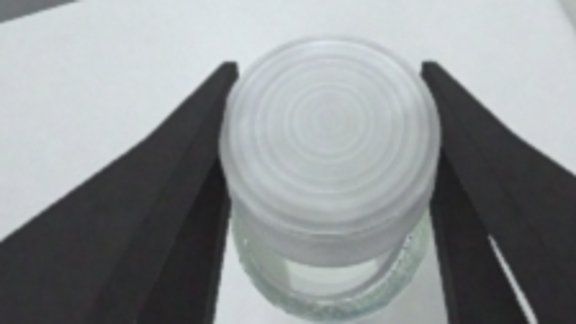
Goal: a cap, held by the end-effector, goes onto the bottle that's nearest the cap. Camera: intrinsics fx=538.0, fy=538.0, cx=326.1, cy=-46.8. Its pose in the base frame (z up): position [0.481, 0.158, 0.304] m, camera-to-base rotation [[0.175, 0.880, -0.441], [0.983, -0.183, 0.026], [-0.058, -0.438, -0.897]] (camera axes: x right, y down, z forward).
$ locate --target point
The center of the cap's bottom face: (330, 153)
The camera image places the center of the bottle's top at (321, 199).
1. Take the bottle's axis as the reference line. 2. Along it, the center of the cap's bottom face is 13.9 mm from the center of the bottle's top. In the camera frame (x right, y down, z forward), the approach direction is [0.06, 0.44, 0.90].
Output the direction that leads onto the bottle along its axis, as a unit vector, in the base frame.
[0.00, 0.00, -1.00]

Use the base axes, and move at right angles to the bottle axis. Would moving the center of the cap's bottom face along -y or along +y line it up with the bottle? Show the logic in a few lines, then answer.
Move right ≈ -2.7 mm, along [0.18, 0.98, 0.00]
Move down in the image ≈ 7.6 mm, along [0.98, -0.18, 0.00]
y: -2.7 × 0.98 + 7.6 × -0.18 = -4.0 mm
Answer: -y

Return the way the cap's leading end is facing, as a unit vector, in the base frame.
[0.35, -0.09, -0.93]

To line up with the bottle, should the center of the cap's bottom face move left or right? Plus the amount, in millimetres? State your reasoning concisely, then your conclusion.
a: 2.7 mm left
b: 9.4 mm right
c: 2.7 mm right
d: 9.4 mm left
Leading end at (330, 153), bottle at (321, 199)
Gap along the axis ≈ 13.9 mm
Pushed straight on, it lands at (333, 160)
Its miss has a component of 12.4 px right
Scale that way ≈ 4.67 px/mm
Offset = 12.4 / 4.67 = 2.7 mm
Answer: a

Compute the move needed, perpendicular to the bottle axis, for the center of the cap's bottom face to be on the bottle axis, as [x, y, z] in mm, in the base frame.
[7.1, -4.0, 0.0]

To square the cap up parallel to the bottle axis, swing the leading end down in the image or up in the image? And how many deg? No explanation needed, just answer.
up, 21°

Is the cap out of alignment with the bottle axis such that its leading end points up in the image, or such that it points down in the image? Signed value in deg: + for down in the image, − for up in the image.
+21

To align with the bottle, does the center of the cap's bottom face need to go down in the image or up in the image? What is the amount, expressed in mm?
down, 7.6 mm

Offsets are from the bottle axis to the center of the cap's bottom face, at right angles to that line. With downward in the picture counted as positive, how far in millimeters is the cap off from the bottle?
-7.6 mm

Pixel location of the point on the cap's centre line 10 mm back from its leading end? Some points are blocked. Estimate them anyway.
(329, 127)

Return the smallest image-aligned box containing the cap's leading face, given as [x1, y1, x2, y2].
[226, 67, 435, 268]

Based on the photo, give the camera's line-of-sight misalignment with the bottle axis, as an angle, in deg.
4°

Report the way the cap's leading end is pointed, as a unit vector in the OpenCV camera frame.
[0.03, 0.73, 0.68]

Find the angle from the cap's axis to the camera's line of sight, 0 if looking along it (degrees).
27°

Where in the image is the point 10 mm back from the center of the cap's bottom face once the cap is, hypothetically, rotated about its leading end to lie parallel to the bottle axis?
(327, 147)
